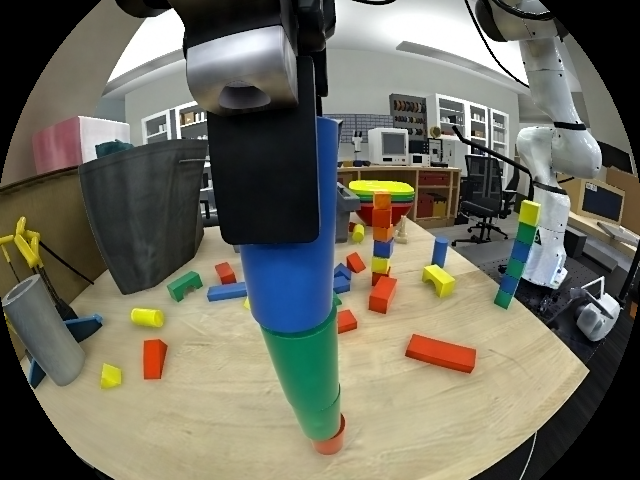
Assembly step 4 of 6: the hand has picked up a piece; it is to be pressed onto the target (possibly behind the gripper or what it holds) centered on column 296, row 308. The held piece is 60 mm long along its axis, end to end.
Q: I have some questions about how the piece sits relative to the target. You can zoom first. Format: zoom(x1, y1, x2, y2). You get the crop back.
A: zoom(200, 220, 360, 380)
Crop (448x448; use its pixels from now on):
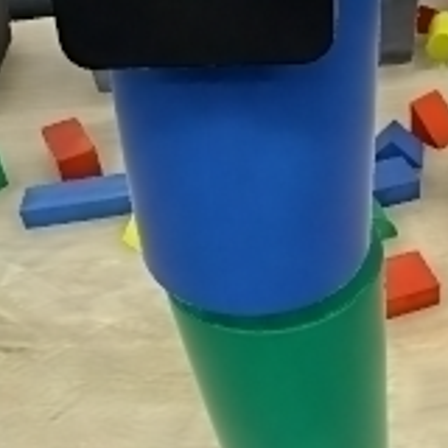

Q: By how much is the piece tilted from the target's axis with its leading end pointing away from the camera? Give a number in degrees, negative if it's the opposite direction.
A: 1

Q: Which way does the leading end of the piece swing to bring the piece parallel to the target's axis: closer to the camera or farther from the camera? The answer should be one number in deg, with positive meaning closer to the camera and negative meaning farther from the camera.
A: 1

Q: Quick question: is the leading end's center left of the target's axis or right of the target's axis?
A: Left

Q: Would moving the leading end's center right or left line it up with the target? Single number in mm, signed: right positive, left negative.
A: 1.7
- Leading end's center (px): (255, 236)
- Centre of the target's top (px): (270, 249)
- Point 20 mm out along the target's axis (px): (250, 114)
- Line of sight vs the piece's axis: 51°
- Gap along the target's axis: 2.5 mm
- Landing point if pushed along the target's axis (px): (257, 250)
